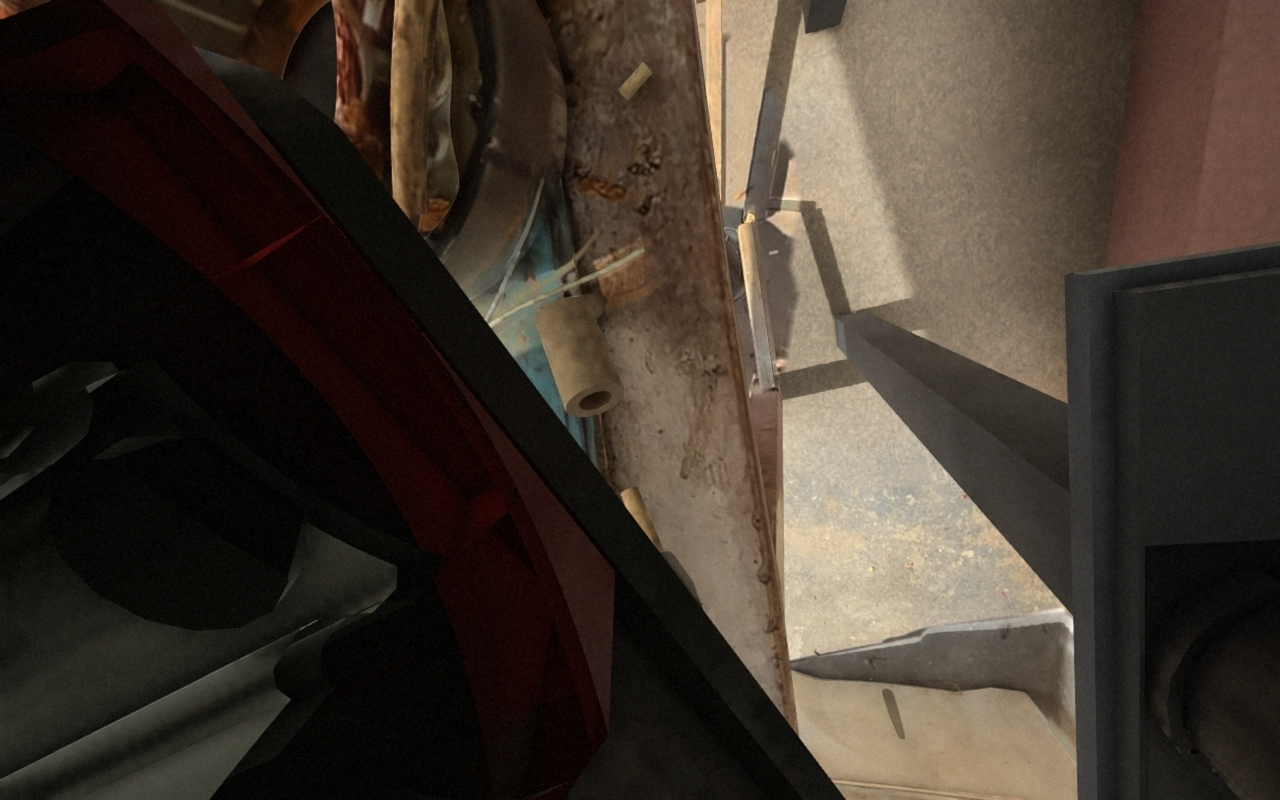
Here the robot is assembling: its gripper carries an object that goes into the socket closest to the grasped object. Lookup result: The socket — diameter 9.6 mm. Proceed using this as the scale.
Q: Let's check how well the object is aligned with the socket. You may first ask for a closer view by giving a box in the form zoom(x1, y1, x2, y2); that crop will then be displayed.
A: zoom(500, 360, 700, 560)
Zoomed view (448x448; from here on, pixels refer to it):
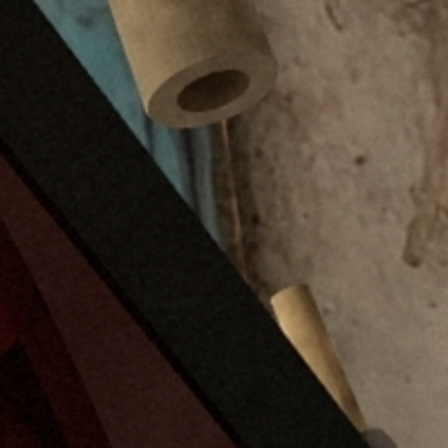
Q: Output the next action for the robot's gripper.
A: It's lined up and straight, so push it straight in.
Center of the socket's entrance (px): (213, 91)
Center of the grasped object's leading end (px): (290, 293)
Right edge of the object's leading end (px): (308, 285)
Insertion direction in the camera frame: [-0.35, -0.83, 0.43]
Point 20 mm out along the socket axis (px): (267, 235)
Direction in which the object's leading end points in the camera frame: [-0.37, -0.82, 0.43]
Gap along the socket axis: 27.5 mm
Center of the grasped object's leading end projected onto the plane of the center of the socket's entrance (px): (214, 91)
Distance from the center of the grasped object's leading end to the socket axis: 0.0 mm
